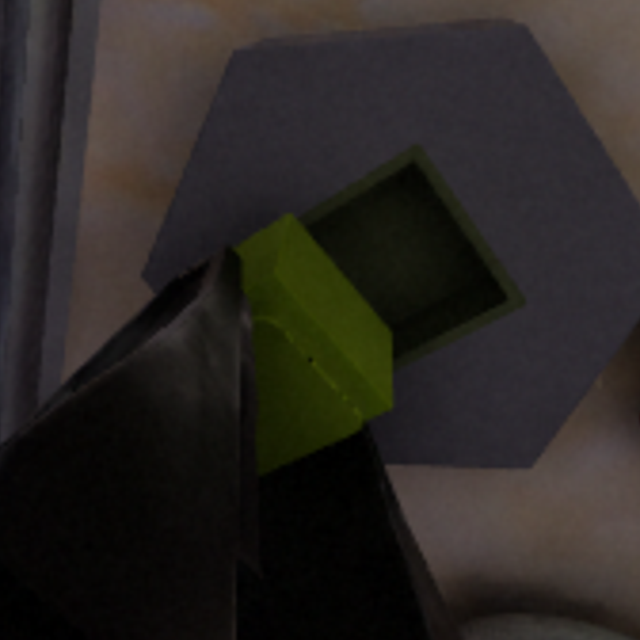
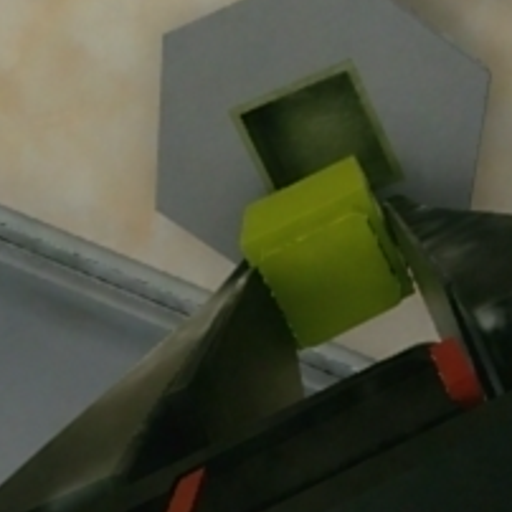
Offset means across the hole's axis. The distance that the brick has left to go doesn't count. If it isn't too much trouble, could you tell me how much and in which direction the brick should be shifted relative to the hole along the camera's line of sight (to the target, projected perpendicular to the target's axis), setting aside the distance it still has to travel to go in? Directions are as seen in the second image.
21 mm toward the camera

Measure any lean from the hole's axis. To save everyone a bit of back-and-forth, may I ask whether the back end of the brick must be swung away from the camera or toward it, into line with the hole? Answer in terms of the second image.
Away

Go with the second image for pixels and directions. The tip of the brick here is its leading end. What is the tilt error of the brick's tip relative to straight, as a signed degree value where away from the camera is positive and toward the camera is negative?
+3°

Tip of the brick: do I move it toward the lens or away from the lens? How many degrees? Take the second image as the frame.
Toward the lens, 3°

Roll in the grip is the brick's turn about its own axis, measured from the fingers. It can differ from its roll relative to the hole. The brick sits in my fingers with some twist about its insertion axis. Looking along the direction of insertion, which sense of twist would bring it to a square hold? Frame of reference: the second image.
Clockwise

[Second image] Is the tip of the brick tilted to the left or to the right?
The tip is tilted to the left.

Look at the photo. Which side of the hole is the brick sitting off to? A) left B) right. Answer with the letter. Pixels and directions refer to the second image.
B

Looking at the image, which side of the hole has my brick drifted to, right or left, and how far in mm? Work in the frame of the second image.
Right, 7 mm
